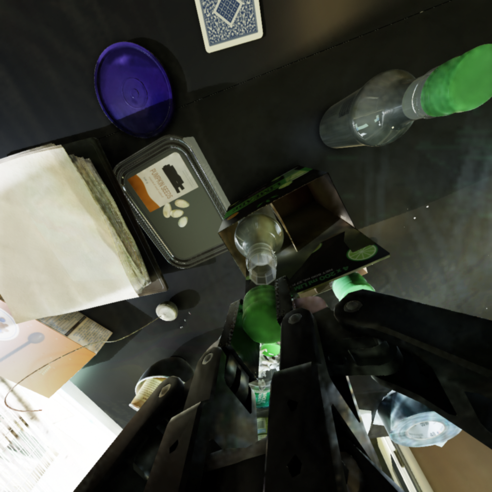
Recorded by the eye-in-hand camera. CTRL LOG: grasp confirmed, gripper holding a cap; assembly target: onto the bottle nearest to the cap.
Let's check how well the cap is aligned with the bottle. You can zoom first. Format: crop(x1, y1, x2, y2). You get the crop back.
crop(210, 220, 320, 330)
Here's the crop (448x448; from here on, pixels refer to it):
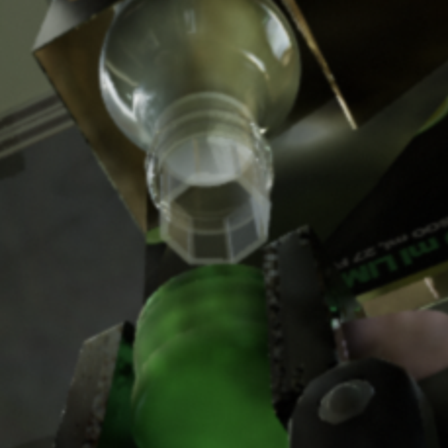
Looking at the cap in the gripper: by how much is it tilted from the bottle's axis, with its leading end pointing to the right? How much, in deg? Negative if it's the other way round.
0
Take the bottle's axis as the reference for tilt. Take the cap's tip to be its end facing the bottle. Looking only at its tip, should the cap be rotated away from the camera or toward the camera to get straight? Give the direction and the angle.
Toward the camera, 2°
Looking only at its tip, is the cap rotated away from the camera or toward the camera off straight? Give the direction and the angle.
Away from the camera, 2°
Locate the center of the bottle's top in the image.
(214, 220)
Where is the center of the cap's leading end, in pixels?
(224, 337)
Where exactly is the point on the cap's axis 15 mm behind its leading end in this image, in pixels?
(233, 416)
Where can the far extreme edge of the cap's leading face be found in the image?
(231, 406)
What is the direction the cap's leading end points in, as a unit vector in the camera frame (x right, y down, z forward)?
[0.02, -0.38, 0.92]
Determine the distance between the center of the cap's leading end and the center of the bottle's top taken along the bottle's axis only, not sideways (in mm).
30.2 mm
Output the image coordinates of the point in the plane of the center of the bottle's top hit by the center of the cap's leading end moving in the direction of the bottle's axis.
(212, 220)
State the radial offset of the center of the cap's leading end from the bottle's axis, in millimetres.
0.4 mm
